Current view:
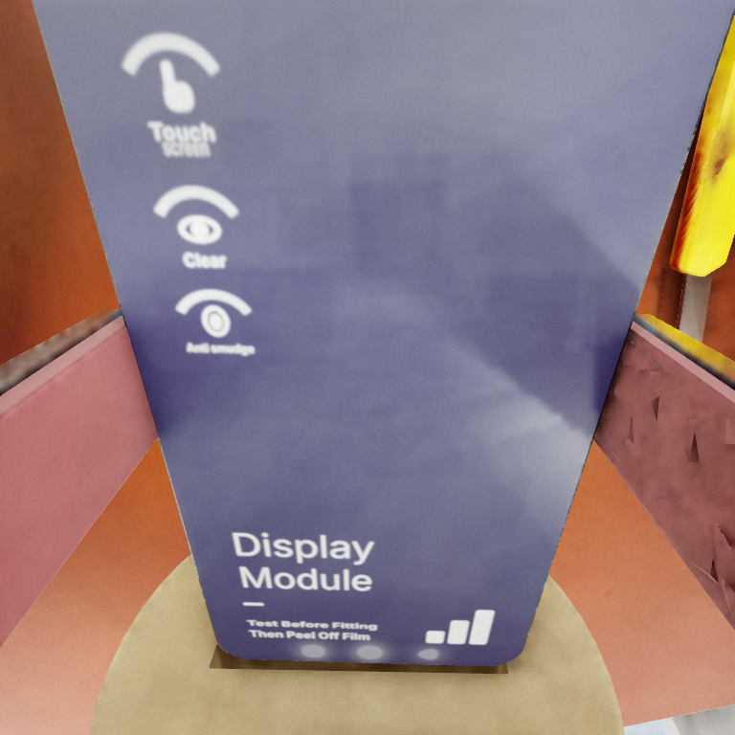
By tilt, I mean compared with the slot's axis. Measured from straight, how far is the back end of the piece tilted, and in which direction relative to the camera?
4°, toward the camera
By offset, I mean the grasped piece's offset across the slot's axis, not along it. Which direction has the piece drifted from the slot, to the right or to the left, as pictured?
It has drifted to the right.
